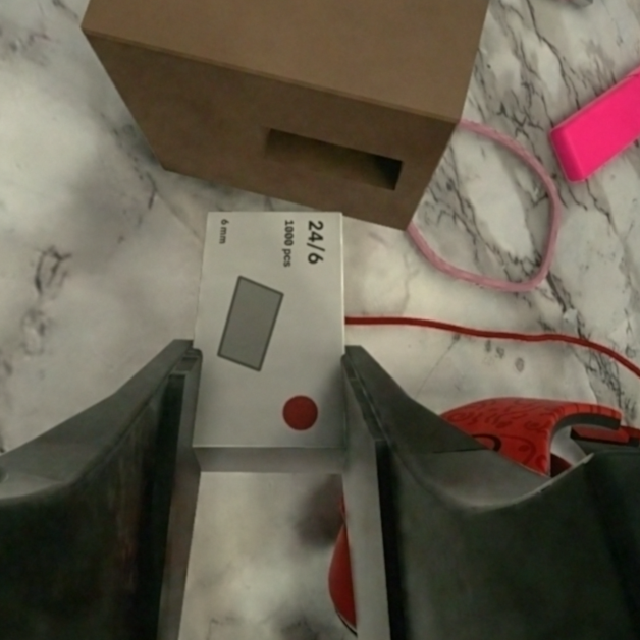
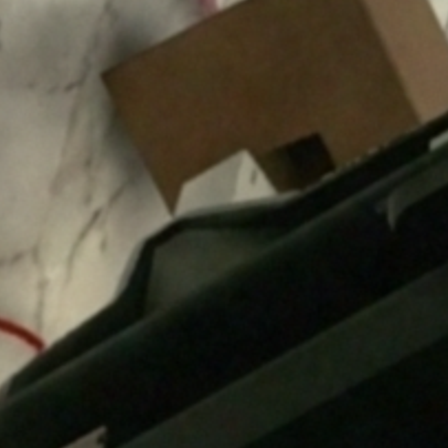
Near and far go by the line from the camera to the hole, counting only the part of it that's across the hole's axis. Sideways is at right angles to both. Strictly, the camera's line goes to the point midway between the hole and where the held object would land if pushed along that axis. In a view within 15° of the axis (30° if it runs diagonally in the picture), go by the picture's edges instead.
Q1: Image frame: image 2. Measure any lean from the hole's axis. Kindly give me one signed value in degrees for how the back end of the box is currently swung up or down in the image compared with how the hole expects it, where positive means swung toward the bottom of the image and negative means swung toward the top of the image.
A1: +19.0°

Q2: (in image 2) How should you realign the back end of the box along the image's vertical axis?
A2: Tilt it up

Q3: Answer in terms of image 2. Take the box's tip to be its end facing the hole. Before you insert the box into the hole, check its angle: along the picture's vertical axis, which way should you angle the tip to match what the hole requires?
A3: Down

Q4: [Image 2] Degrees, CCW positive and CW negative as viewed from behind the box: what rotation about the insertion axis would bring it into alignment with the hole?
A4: -2.5°

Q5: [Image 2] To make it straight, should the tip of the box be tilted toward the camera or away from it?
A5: The tip should be tilted 16.9° toward the camera.

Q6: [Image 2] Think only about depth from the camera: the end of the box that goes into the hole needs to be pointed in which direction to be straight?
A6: Toward the camera

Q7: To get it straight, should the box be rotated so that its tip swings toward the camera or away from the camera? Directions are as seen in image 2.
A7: Toward the camera

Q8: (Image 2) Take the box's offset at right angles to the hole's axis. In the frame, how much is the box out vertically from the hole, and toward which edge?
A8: 7 mm, toward the top edge

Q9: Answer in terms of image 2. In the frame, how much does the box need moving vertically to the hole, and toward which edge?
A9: 7 mm, toward the bottom edge
